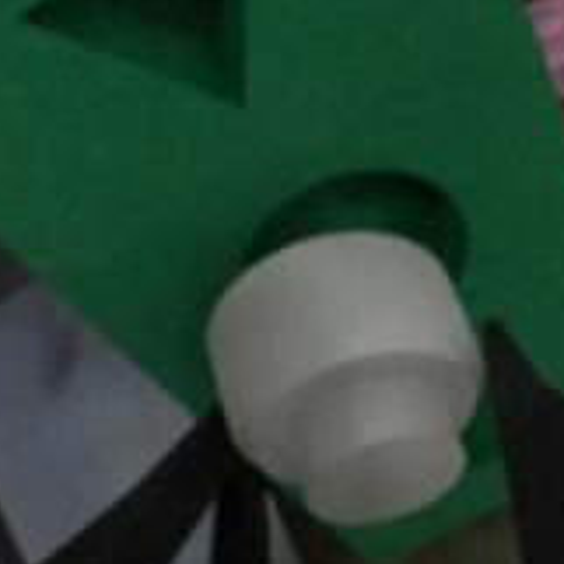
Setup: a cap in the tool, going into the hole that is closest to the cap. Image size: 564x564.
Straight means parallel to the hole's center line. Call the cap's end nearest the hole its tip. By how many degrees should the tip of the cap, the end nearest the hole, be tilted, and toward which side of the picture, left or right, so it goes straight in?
2° to the left
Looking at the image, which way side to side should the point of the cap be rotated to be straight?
Left
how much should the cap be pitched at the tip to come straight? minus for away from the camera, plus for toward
-4°
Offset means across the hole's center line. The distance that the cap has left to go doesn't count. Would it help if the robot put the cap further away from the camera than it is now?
Yes
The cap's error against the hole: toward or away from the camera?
Toward
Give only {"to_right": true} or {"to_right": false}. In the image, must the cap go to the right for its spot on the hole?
{"to_right": true}
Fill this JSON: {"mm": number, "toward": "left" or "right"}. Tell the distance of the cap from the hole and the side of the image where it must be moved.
{"mm": 8.2, "toward": "right"}
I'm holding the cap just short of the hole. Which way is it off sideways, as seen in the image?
Left.
